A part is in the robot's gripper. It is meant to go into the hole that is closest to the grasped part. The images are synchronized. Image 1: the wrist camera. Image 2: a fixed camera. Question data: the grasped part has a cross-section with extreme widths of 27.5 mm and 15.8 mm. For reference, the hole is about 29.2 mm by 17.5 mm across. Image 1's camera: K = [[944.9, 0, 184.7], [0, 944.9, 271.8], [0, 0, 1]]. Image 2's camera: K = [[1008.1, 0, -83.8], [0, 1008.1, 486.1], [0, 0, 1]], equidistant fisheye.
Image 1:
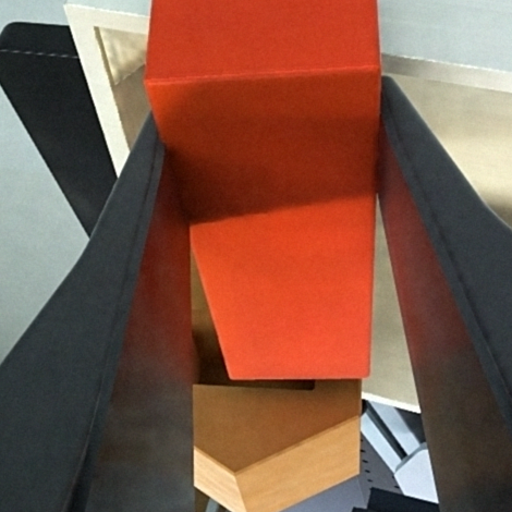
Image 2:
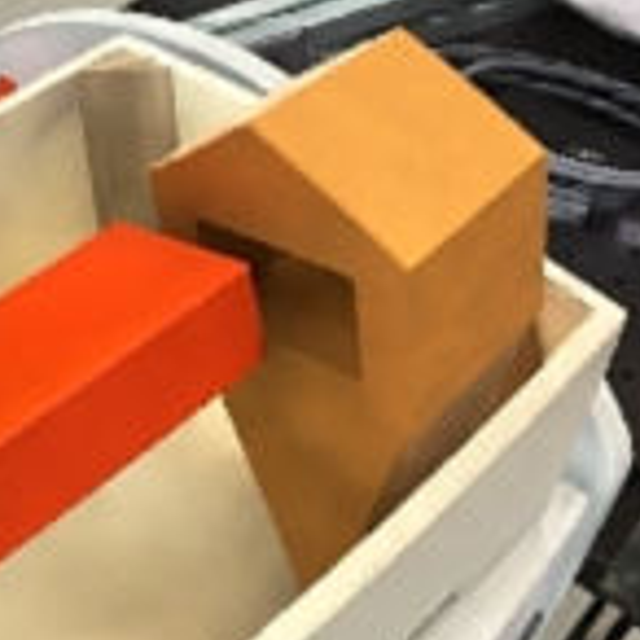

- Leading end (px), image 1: [298, 343]
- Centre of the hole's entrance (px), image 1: [246, 348]
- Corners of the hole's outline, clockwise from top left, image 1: [183, 308], [319, 313], [314, 390], [173, 383]
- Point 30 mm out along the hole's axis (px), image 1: [230, 277]
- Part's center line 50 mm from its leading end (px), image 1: [282, 208]
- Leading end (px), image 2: [191, 285]
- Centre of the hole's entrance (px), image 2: [277, 296]
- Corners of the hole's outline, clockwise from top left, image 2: [194, 216], [354, 278], [362, 383], [214, 311]
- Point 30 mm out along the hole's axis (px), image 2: [124, 414]
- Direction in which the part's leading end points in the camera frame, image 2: [0.80, -0.56, 0.21]
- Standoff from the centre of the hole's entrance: 6.0 mm
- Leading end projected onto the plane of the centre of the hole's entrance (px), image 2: [219, 265]
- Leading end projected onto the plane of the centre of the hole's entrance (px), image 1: [300, 356]

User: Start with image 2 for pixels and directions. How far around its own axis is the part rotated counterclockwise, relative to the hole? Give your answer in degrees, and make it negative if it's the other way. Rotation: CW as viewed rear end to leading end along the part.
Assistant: +4

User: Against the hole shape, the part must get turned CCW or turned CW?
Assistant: CW

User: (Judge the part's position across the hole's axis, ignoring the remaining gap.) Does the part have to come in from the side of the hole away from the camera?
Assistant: Yes

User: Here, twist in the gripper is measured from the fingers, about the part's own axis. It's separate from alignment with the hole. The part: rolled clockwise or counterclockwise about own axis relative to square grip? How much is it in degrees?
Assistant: Clockwise, 5°

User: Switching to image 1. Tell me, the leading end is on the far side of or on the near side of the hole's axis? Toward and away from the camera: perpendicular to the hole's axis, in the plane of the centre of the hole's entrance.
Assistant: Near side

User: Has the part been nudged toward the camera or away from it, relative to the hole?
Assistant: Toward it
